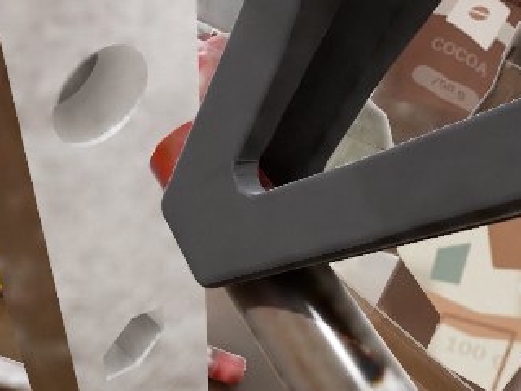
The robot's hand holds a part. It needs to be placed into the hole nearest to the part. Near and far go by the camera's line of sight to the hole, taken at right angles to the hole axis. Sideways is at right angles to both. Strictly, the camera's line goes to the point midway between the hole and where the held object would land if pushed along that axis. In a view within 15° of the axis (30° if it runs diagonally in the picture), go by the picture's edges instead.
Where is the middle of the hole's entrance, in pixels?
[102, 96]
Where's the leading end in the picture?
[184, 138]
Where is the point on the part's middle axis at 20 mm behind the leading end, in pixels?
[251, 239]
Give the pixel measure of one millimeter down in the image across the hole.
6.2
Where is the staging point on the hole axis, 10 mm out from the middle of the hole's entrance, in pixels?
[142, 124]
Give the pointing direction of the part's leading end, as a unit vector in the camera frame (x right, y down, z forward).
[-0.58, -0.68, 0.45]
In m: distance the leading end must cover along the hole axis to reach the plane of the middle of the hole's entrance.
0.0171 m
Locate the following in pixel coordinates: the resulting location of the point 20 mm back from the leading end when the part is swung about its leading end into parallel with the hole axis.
[278, 204]
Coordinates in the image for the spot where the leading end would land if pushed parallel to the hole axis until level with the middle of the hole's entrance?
[115, 89]
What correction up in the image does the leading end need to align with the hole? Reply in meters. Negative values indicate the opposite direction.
-0.0021
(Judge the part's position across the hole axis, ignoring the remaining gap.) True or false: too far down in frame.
False
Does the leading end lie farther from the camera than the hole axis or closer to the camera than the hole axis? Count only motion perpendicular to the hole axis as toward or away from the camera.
farther
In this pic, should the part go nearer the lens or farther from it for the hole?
Nearer
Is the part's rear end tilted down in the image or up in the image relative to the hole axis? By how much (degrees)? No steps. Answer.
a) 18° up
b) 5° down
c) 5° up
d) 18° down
d
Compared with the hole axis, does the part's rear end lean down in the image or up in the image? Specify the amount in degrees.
18° down
